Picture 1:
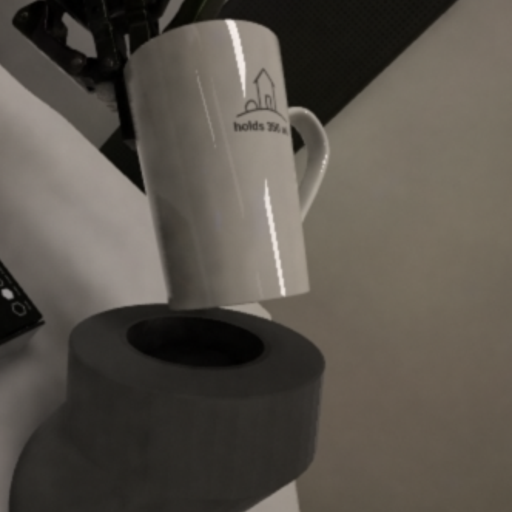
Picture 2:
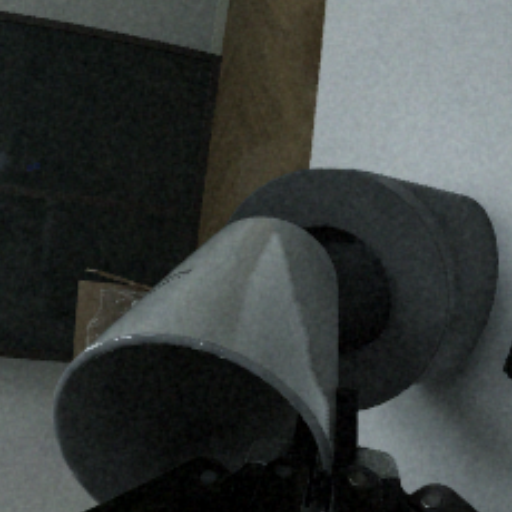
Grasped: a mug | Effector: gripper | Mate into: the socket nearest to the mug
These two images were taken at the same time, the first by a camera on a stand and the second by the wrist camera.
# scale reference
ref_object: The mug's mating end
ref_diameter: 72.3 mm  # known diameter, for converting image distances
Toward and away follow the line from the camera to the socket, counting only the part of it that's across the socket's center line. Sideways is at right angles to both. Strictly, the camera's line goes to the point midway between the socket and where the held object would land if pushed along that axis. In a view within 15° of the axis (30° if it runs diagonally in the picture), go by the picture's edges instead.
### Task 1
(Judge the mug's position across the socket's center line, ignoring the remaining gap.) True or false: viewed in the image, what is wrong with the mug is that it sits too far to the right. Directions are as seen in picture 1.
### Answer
True
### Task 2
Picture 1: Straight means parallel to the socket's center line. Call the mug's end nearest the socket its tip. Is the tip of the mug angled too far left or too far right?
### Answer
Too far right
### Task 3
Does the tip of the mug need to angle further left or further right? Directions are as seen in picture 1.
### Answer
Further left
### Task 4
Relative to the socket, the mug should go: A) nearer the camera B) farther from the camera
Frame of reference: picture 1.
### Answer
B
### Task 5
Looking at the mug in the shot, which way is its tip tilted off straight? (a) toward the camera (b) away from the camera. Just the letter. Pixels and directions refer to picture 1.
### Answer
a
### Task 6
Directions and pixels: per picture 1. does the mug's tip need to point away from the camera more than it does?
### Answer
yes
